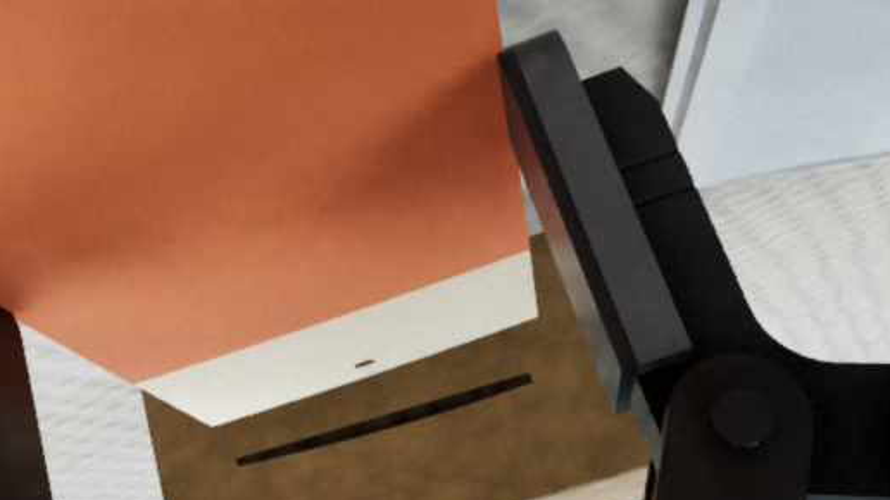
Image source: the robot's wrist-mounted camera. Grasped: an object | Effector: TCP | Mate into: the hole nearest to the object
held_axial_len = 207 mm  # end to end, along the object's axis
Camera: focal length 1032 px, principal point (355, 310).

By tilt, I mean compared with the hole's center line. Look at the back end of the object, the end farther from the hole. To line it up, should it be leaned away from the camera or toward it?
Away
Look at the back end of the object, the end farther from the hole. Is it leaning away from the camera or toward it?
Toward it
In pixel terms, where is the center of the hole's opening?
(385, 422)
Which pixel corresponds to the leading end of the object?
(372, 372)
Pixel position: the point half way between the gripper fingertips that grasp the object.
(227, 192)
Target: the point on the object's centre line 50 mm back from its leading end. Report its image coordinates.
(308, 294)
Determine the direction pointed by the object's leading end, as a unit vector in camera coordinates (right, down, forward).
[0.21, 0.29, 0.93]
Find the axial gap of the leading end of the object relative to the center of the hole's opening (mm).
36.0 mm
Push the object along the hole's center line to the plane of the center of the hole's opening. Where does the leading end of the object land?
(384, 423)
